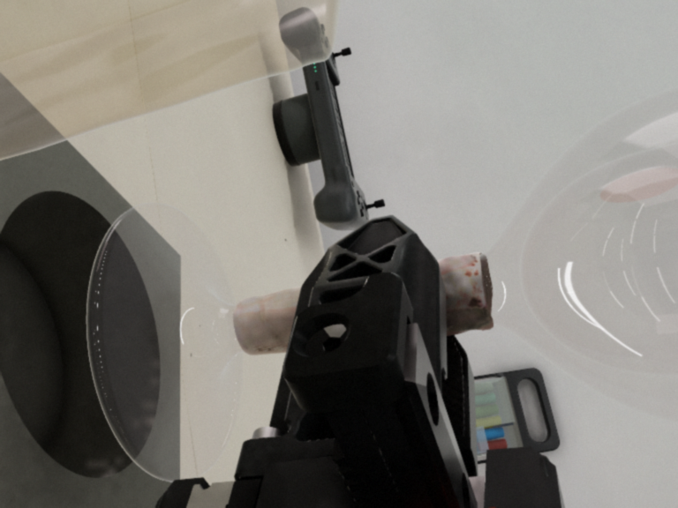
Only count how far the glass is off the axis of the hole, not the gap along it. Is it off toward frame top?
No
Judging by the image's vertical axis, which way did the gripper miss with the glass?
Down
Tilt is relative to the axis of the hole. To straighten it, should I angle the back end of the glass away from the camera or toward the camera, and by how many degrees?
Away from the camera, 6.0 degrees
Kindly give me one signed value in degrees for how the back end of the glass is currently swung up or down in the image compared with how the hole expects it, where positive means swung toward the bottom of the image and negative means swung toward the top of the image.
+3.6°
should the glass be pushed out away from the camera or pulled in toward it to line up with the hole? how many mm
pulled in toward the camera, 0.8 mm
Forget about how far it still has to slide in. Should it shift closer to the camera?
Yes
